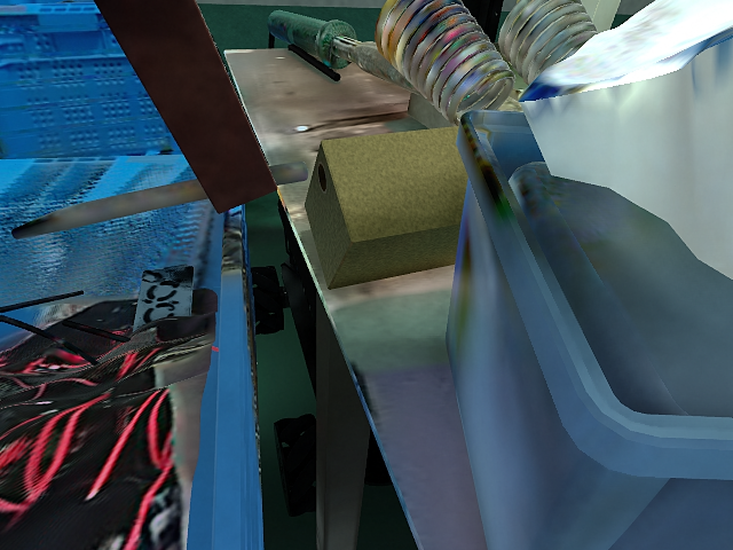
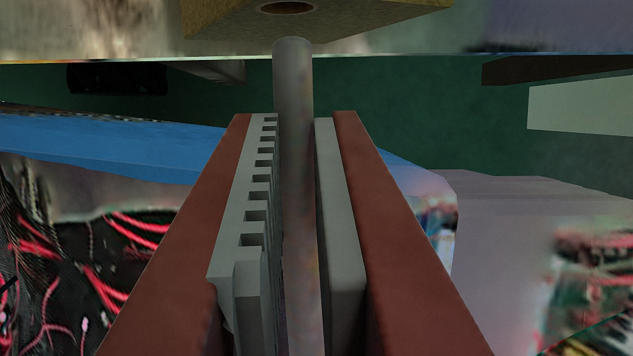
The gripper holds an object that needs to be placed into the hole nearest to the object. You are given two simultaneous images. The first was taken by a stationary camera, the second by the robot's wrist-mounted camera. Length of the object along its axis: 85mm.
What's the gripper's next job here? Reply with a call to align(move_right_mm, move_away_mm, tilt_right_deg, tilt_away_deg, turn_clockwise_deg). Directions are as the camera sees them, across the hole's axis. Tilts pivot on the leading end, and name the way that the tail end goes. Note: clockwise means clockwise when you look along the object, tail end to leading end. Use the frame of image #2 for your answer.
align(-0.3, 3.6, 0, -5, 0)
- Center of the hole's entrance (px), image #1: (322, 177)
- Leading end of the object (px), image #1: (307, 170)
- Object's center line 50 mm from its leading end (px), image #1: (144, 202)
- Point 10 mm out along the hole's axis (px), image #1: (292, 181)
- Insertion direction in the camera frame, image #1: [0.93, -0.18, 0.32]
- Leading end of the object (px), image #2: (291, 36)
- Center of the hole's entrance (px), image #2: (287, 8)
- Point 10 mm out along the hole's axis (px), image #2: (291, 71)
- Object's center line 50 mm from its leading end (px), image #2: (307, 324)
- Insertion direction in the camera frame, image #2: [-0.06, -0.99, -0.14]
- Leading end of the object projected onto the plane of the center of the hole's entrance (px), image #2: (289, 2)
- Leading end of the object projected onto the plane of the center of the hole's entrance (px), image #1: (322, 168)
